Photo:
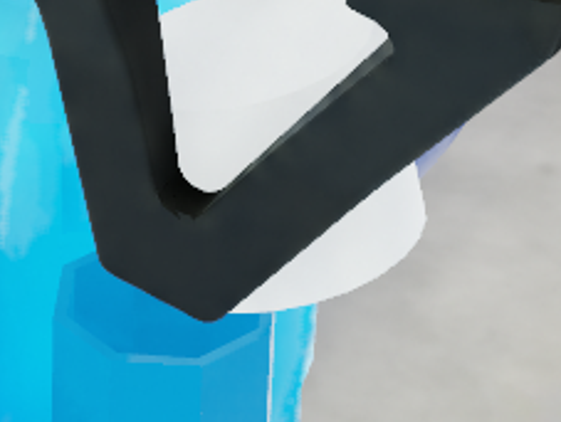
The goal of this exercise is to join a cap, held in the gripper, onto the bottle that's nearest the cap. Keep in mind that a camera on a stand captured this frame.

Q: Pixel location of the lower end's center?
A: (287, 238)
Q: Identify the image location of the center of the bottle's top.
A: (165, 298)
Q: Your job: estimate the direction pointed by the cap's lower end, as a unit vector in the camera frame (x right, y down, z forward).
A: [0.19, 0.87, 0.46]
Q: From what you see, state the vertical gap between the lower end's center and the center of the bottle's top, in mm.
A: 7
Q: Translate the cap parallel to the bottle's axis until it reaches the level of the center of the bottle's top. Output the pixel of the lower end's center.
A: (284, 288)
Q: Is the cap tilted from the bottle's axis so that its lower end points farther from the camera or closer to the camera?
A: Closer
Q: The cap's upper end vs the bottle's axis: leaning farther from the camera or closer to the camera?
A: Farther
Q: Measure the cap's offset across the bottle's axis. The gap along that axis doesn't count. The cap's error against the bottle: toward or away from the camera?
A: Away
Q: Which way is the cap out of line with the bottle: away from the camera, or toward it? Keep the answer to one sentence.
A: It is out of line away from the camera.
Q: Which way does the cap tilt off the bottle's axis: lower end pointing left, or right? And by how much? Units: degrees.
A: 14° right
